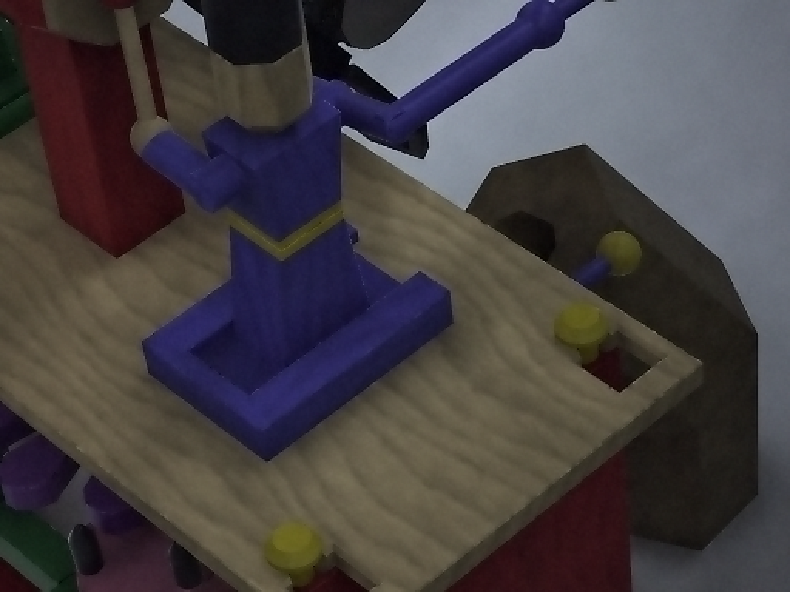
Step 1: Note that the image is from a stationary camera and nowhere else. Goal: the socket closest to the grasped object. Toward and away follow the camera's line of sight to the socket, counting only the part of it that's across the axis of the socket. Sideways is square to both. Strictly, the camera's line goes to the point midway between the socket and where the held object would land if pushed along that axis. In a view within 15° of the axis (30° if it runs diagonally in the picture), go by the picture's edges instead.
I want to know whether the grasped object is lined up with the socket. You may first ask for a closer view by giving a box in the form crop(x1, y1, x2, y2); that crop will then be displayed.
crop(230, 0, 650, 420)
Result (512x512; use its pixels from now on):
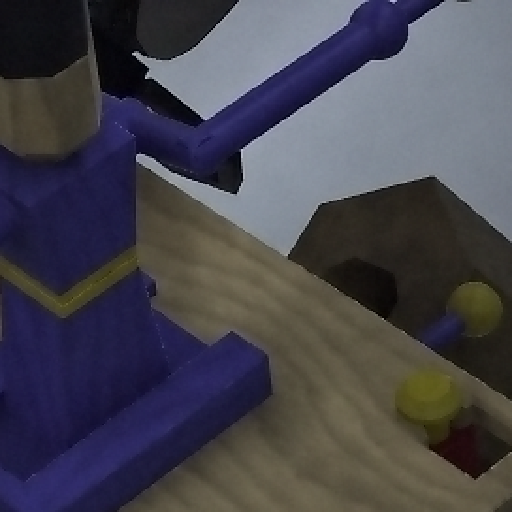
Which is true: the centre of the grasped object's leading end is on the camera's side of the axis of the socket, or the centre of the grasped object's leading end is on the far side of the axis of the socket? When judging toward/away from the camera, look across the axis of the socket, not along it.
far side
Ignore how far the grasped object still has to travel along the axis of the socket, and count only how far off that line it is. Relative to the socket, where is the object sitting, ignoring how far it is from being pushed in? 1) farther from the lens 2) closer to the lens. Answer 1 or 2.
1
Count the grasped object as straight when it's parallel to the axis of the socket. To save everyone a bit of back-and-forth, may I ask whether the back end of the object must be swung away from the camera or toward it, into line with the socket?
Toward
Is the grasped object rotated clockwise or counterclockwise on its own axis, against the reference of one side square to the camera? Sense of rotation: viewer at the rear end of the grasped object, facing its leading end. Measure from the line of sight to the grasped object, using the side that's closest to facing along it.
counterclockwise
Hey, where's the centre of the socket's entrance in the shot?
(356, 293)
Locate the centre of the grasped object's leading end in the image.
(239, 187)
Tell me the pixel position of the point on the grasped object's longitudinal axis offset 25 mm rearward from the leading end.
(122, 95)
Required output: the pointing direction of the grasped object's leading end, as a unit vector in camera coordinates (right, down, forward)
[0.69, 0.51, 0.51]
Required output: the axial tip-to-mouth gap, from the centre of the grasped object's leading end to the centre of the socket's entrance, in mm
26 mm
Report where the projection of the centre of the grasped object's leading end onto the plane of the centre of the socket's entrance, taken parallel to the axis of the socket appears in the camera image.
(342, 269)
